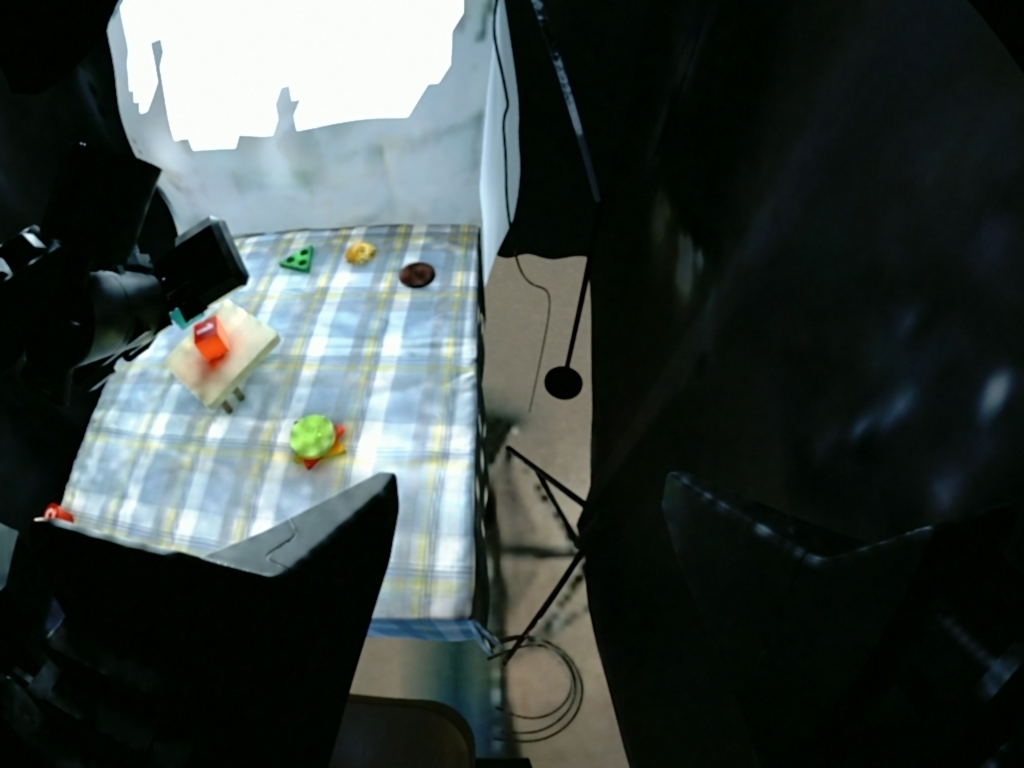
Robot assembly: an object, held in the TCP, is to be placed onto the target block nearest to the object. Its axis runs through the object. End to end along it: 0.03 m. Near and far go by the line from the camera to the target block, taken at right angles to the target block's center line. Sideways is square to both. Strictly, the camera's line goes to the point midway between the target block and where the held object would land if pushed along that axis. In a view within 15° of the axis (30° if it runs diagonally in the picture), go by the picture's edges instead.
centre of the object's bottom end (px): (192, 314)
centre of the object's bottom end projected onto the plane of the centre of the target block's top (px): (204, 331)
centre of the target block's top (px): (204, 329)

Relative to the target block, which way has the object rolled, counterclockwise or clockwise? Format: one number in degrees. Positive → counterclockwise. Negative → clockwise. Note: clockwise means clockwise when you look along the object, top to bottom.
3
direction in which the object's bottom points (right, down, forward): [0.09, 0.48, 0.87]

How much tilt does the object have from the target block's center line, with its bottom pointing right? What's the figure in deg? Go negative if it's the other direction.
9
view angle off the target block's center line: 53°
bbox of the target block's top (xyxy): [192, 314, 217, 344]

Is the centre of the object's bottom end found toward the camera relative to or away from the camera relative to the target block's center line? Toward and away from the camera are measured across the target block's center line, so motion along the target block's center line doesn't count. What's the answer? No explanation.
toward
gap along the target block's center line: 27.2 mm

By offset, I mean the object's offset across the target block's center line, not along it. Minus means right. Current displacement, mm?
2.3 mm
